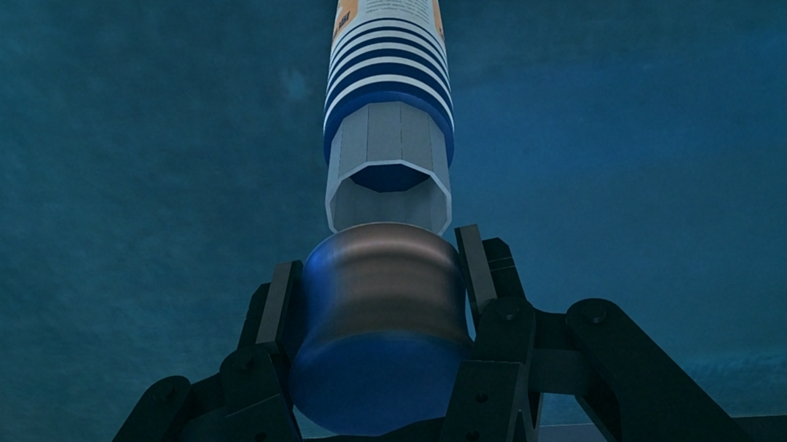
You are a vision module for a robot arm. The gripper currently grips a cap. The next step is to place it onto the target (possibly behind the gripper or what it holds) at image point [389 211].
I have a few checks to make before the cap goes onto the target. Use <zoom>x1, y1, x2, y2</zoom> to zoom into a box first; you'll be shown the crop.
<zoom>160, 20, 540, 400</zoom>
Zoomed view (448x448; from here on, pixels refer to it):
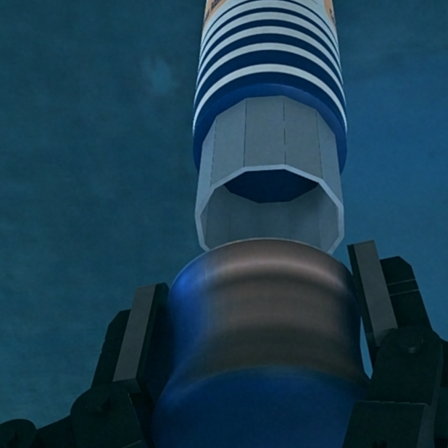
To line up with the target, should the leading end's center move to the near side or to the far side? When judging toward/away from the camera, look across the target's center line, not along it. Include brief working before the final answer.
Leading end at [263, 306], target at [270, 225]
Gap along the axis ≈ 27.7 mm
Pushed straight on, it lands at [264, 234]
Its miss has a component of 8.8 px to the far side
Scale that way ≈ 2.87 px/mm
Offset = 8.8 / 2.87 = 3.1 mm
Answer: near side
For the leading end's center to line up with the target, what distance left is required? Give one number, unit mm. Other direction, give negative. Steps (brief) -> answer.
Leading end at [263, 306], target at [270, 225]
Gap along the axis ≈ 27.7 mm
Pushed straight on, it lands at [264, 234]
Its miss has a component of 6.2 px left
Scale that way ≈ 3.71 px/mm
Offset = 6.2 / 3.71 = 1.7 mm
Answer: -1.7
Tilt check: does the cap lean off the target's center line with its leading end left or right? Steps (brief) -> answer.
Leading end at [263, 306]
30 mm back along its center line: [268, 410]
If it were straight, that would be at [263, 405]
The difference has a component of 4.9 px right
At about 4.63 px/mm, that's 4.9 / 4.63 = 1.1 mm
Its rear end leans asin(1.1 / 30) = 2° that way, so its leading end points left
Answer: left
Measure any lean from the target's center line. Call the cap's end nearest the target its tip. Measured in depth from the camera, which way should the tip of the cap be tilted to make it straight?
Away from the camera
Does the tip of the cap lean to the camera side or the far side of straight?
It leans to the camera side, by 4°.
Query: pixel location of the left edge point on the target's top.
[194, 225]
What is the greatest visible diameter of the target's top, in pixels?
150
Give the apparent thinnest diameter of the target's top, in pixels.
116
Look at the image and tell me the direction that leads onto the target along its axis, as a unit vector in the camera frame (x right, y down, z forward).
[-0.01, -0.64, 0.77]
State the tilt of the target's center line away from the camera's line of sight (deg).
39
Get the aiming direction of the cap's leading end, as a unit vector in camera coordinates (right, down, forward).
[-0.04, -0.69, 0.72]
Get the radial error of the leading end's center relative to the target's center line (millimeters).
3.5
